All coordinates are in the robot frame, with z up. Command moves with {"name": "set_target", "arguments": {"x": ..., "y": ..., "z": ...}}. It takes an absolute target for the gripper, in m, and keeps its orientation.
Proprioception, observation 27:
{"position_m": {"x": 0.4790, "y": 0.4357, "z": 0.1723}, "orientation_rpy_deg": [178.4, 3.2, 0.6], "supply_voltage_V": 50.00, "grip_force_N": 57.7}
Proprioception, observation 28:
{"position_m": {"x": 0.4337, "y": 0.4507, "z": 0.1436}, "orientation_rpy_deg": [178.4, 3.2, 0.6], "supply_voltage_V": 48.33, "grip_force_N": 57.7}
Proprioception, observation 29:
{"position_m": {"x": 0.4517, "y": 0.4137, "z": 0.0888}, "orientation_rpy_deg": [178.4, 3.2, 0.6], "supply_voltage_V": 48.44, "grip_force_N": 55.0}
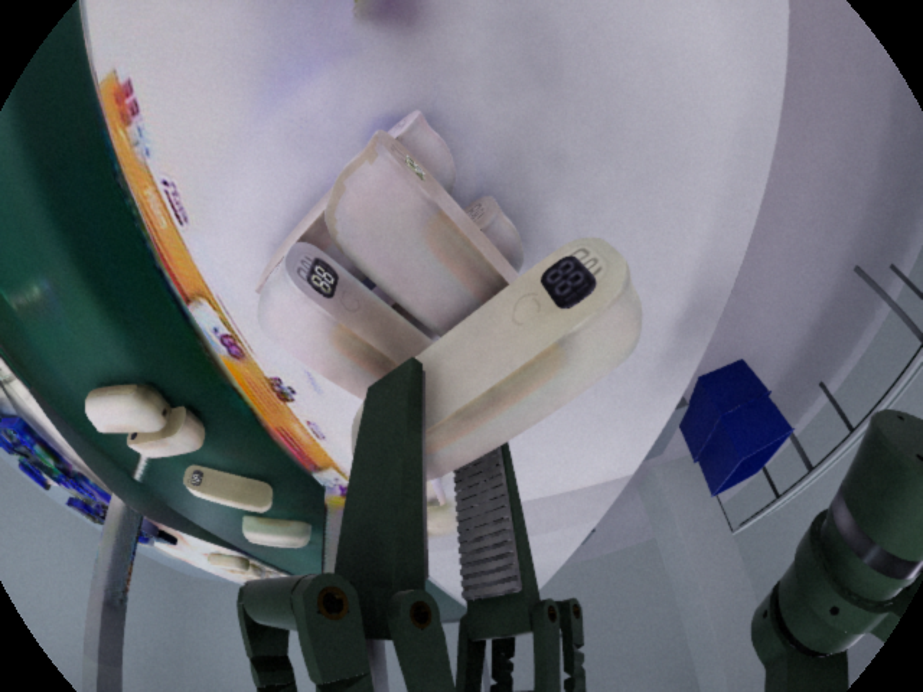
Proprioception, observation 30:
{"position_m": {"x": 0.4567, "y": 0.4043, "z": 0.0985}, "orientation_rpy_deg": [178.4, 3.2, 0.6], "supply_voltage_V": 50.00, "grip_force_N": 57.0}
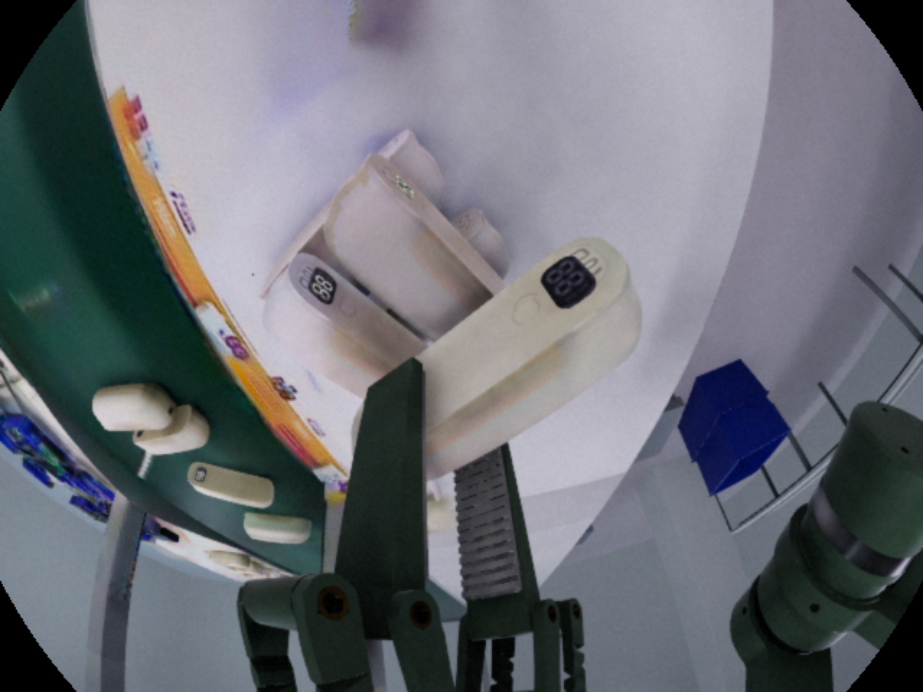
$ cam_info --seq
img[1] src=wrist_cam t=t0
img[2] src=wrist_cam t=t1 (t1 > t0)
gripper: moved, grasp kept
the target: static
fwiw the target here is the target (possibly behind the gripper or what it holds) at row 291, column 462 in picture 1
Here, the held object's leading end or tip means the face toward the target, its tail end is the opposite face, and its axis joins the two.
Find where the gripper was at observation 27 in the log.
{"x": 0.4790, "y": 0.4357, "z": 0.1723}

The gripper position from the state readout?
{"x": 0.4567, "y": 0.4043, "z": 0.0985}
